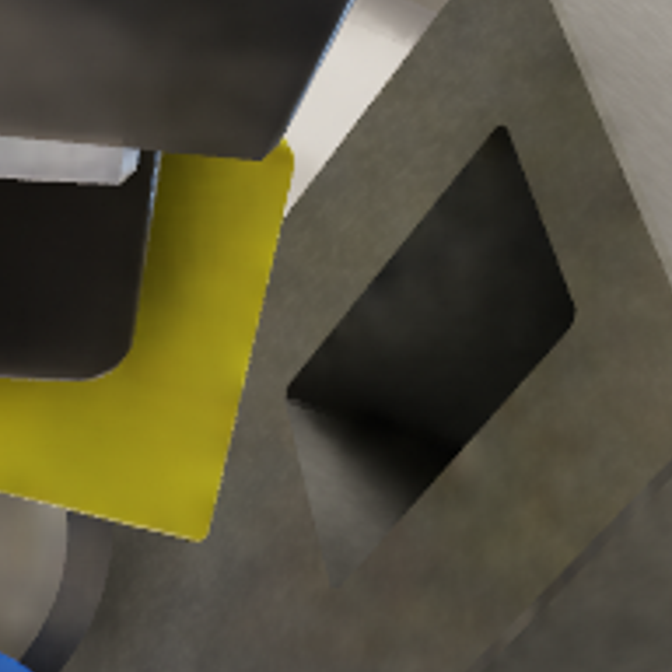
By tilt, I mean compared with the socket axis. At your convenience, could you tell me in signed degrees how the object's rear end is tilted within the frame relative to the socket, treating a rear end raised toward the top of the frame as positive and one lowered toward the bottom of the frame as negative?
-12°
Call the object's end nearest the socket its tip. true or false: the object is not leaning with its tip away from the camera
true
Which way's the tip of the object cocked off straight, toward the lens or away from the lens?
Toward
